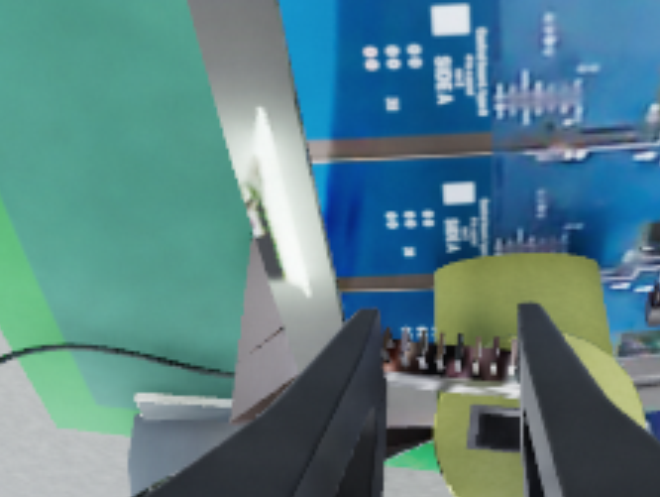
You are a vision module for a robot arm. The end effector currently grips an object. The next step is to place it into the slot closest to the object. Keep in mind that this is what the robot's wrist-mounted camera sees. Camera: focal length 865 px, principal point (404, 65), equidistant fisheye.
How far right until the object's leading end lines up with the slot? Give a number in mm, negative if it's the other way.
+15.6

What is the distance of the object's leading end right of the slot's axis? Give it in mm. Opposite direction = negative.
-15.6

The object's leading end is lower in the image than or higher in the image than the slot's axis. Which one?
Higher

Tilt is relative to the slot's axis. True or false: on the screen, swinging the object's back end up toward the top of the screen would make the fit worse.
True

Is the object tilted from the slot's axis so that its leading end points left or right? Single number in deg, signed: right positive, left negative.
+2

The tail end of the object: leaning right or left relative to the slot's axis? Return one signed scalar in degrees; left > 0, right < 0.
+2

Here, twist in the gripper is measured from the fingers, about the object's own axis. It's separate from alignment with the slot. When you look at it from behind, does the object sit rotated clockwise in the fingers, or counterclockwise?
clockwise
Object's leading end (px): (453, 376)
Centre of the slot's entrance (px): (541, 432)
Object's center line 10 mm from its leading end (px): (450, 358)
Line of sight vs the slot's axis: 8 degrees
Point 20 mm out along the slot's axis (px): (551, 419)
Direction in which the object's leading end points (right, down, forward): [0.09, 0.59, 0.80]

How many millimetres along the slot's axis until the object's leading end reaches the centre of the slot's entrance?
Unclear when looking along the axis: about 24 to 41 mm. A side view would settle it.
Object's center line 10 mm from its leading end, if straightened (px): (452, 365)
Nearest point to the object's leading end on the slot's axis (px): (556, 413)
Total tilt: 6 degrees
